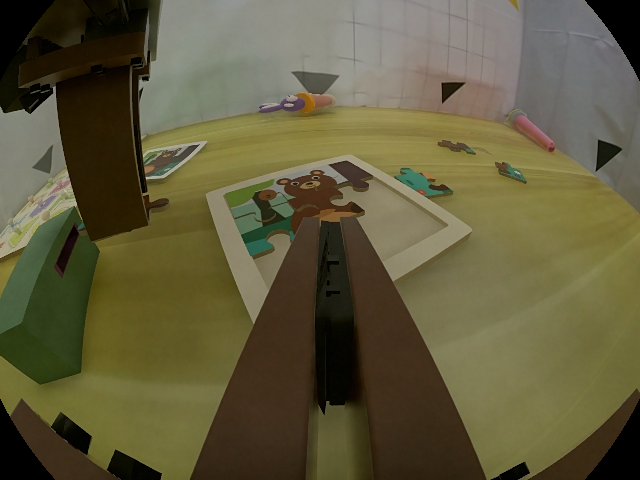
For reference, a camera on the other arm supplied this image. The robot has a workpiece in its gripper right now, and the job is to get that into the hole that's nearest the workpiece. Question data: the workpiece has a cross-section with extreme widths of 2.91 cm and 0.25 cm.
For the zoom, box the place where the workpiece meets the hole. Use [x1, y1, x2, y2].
[0, 120, 190, 310]
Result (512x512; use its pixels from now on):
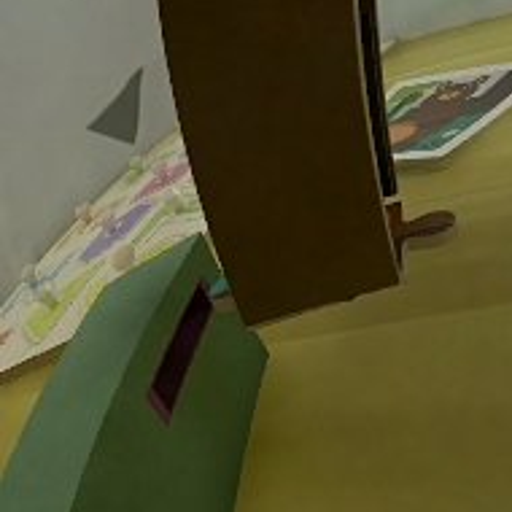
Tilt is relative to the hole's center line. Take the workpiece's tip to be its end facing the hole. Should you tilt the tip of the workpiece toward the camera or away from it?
away
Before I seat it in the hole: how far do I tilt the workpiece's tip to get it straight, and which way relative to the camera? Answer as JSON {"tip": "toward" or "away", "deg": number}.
{"tip": "away", "deg": 8}
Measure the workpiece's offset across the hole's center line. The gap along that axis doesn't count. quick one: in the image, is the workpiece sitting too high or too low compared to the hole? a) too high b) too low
a
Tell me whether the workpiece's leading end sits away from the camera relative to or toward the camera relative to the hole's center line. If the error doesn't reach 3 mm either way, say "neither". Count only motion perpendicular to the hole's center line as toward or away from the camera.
neither
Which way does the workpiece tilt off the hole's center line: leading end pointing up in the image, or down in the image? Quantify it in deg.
Up, 6°
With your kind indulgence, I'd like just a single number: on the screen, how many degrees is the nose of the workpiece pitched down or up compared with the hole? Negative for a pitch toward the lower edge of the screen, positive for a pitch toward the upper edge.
+6°
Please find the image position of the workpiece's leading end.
(212, 297)
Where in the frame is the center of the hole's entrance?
(184, 342)
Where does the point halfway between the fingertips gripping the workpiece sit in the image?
(327, 240)
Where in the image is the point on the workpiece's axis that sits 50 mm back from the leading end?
(457, 223)
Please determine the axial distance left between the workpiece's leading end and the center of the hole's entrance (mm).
10.4 mm
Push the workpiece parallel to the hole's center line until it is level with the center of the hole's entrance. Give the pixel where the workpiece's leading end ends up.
(173, 317)
